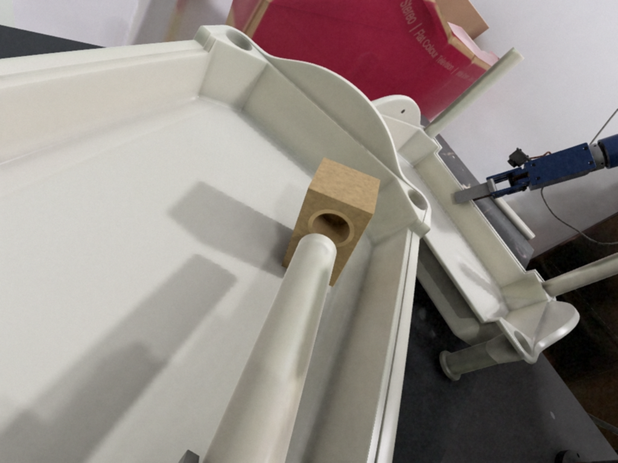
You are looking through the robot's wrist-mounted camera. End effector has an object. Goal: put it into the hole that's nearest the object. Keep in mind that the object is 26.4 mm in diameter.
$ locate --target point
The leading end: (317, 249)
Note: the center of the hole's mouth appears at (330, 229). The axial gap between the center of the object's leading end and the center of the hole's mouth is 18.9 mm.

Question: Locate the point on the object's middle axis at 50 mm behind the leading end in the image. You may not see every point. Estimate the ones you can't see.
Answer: (299, 301)
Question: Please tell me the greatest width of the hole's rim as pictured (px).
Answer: 39 px
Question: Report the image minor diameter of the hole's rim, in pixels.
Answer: 30 px
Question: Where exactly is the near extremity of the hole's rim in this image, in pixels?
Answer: (336, 214)
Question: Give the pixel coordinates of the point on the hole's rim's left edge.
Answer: (312, 222)
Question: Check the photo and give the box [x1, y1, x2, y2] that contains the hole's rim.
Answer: [312, 213, 349, 243]
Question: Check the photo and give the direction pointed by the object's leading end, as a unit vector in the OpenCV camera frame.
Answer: [0.21, -0.51, 0.83]
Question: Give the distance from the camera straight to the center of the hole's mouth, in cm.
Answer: 22.4 cm
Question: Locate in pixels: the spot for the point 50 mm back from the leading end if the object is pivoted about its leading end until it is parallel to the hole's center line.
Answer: (295, 308)
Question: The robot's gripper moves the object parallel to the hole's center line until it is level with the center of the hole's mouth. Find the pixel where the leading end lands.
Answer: (323, 232)
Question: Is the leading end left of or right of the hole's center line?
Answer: Left
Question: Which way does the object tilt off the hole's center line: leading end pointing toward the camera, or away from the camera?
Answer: Away
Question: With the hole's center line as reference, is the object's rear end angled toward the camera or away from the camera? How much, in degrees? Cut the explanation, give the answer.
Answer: Toward, 8 degrees
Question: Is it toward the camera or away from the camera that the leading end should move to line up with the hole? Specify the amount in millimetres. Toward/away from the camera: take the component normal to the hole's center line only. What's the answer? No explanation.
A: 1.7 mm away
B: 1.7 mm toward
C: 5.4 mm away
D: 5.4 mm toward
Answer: D
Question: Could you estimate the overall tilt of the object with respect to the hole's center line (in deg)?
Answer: 8 degrees
